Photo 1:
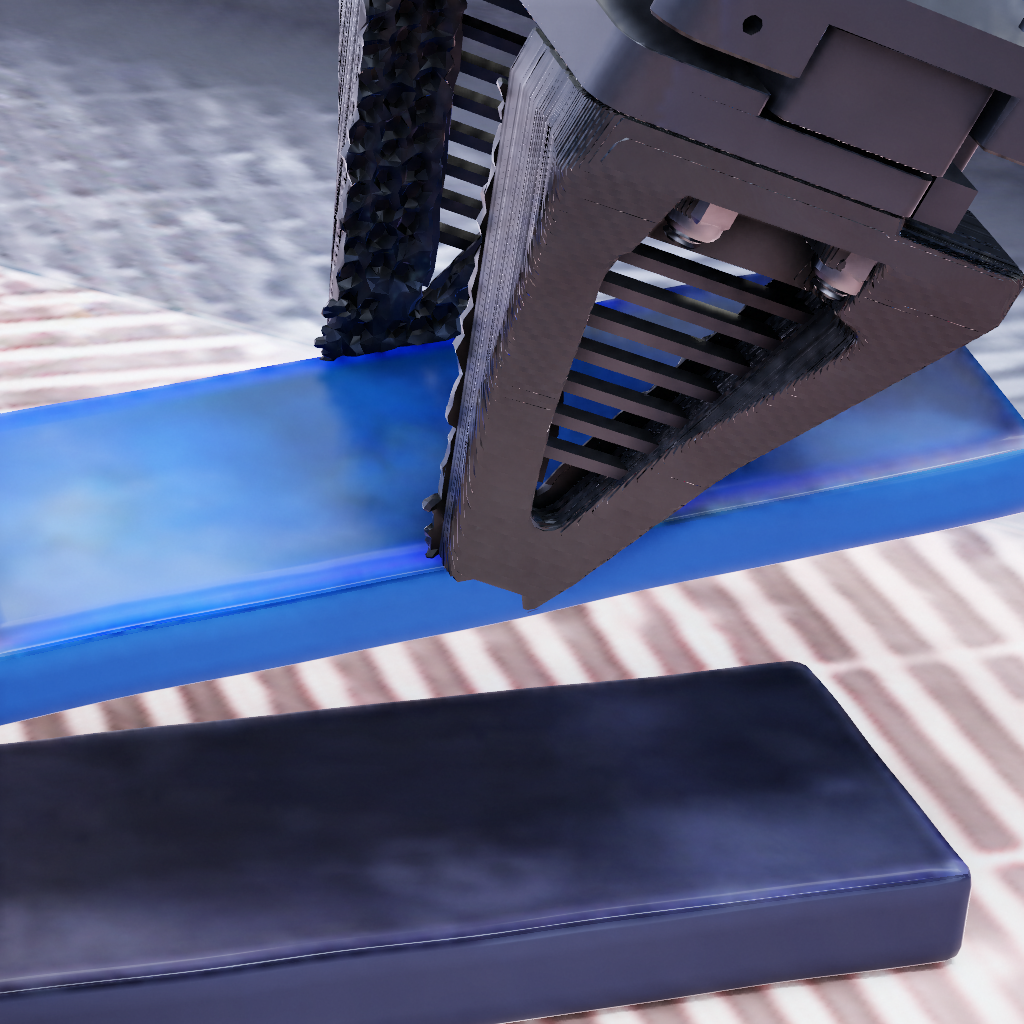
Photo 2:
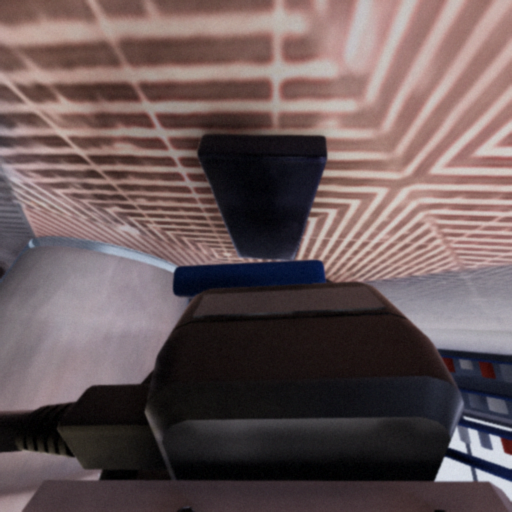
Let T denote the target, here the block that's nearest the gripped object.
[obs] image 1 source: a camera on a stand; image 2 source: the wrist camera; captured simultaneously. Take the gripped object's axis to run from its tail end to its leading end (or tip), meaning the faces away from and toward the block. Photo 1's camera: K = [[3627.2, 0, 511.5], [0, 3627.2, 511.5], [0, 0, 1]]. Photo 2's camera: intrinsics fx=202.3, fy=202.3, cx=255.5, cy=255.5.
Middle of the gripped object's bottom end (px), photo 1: (467, 508)
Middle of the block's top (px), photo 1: (419, 809)
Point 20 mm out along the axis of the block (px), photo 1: (427, 683)
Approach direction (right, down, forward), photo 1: [-0.06, 0.90, 0.43]
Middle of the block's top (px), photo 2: (264, 229)
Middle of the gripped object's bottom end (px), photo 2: (258, 283)
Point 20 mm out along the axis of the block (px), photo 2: (262, 252)
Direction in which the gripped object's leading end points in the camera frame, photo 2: [-0.04, -0.97, 0.25]
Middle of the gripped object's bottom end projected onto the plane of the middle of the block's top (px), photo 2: (263, 226)
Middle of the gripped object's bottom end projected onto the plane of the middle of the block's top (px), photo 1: (448, 804)

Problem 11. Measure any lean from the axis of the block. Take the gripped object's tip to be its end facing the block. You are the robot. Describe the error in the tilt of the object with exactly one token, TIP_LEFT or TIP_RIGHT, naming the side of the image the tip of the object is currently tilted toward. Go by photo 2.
TIP_LEFT

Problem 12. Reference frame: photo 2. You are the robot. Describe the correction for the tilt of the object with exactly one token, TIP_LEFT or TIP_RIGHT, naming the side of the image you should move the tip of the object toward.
TIP_RIGHT

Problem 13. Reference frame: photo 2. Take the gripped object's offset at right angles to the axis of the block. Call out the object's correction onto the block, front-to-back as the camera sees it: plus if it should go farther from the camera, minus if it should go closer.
+4.4 mm

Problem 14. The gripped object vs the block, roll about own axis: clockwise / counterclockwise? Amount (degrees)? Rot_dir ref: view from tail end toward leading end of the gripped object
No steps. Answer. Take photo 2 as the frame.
0.3° clockwise

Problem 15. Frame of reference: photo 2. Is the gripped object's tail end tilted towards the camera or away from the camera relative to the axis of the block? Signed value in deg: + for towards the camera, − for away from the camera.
-6.8
